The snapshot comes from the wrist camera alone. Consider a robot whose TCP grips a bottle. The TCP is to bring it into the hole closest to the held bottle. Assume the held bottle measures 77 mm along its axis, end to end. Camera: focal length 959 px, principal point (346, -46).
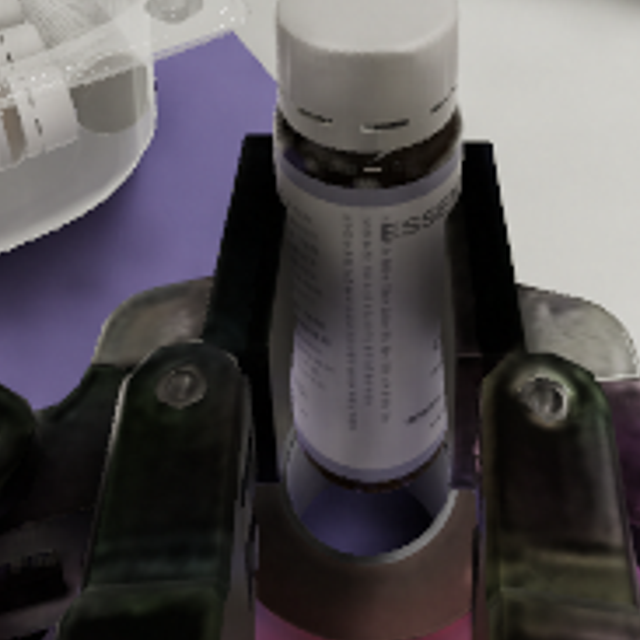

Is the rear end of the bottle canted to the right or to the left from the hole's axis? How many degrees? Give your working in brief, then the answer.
Bottom at (370, 423)
50 mm back along its center line: (368, 177)
If it were straight, that would be at (373, 178)
The difference has a component of 5.3 px to the left
At about 7.81 px/mm, that's 5.3 / 7.81 = 0.7 mm
Its rear end leans asin(0.7 / 50) = 1° that way, so its bottom points to the right
So: 1 degree left
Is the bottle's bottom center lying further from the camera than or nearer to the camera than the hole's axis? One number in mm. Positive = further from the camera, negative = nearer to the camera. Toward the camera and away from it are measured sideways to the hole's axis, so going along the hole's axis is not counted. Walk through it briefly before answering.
Bottom at (370, 423), hole at (369, 469)
Gap along the axis ≈ 14.5 mm
Pushed straight in, it lands at (370, 479)
Its miss has a component of 10.3 px nearer to the camera
Scale that way ≈ 5.95 px/mm
Offset = 10.3 / 5.95 = 1.7 mm
So: -1.7
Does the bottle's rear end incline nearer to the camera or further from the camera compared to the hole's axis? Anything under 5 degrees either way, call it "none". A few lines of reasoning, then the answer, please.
Bottom at (370, 423)
50 mm back along its center line: (368, 177)
If it were straight, that would be at (373, 178)
The difference has a component of 0.6 px further from the camera
At about 5.44 px/mm, that's 0.6 / 5.44 = 0.1 mm
Its rear end leans asin(0.1 / 50) = 0° that way
So: none
